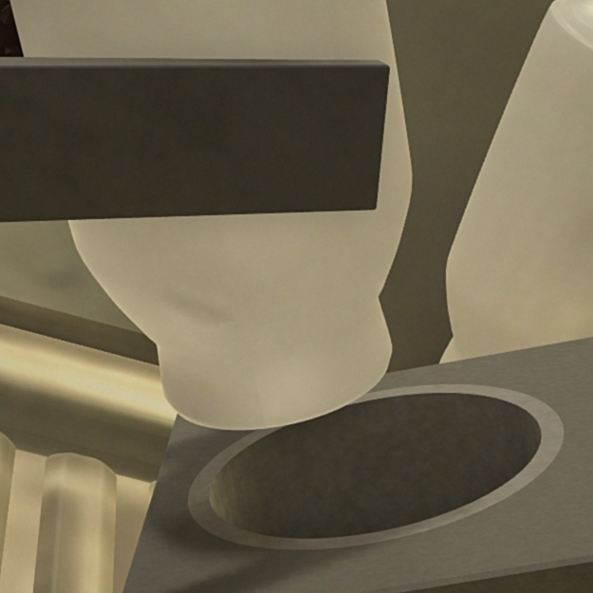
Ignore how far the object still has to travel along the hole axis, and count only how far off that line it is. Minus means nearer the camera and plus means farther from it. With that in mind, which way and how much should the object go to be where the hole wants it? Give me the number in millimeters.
-1.4 mm
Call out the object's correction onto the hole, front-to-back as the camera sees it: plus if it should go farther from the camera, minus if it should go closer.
-1.4 mm
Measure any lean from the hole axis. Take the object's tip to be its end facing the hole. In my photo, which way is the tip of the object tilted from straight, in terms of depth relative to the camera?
Away from the camera
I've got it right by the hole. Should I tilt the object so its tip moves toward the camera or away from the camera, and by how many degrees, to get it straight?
Tip toward the camera, 4°
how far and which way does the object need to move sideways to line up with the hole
11.8 mm right
